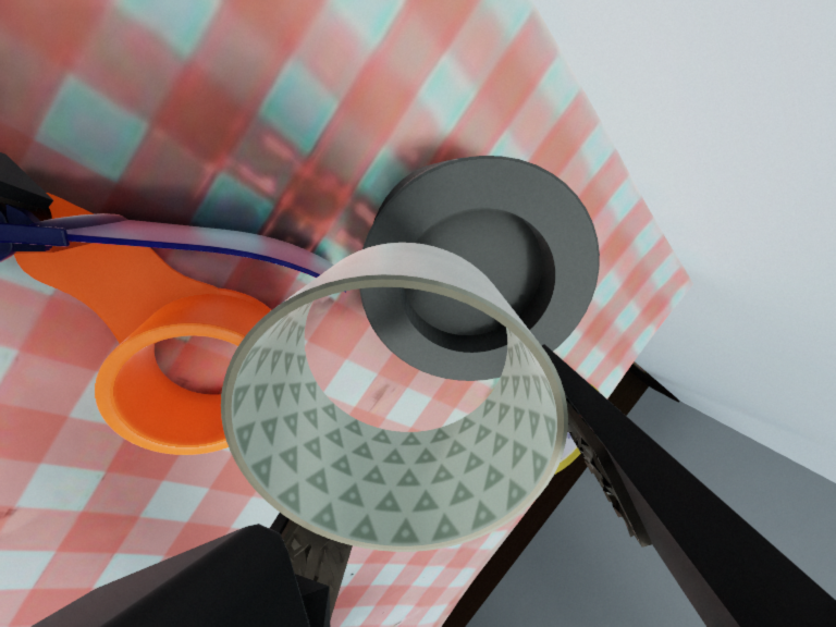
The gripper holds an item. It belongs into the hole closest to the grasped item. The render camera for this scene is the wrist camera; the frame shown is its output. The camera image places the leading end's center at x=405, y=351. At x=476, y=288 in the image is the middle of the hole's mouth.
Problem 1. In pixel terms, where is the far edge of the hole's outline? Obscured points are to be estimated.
x=481, y=352

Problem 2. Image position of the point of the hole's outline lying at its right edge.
x=555, y=277

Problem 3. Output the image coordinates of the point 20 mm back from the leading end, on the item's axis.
x=401, y=382

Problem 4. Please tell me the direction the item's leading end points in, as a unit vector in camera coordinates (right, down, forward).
[0.03, -0.36, 0.93]

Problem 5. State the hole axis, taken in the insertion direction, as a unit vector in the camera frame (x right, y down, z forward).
[0.03, -0.45, 0.89]

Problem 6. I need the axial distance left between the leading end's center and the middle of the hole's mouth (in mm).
59.4 mm

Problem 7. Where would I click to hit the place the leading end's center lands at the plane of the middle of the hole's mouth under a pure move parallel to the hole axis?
x=412, y=290

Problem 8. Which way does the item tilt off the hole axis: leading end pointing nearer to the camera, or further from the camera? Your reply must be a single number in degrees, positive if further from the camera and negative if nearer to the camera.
5.9

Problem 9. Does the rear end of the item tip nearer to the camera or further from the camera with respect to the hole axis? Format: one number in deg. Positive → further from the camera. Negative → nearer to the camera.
-5.9
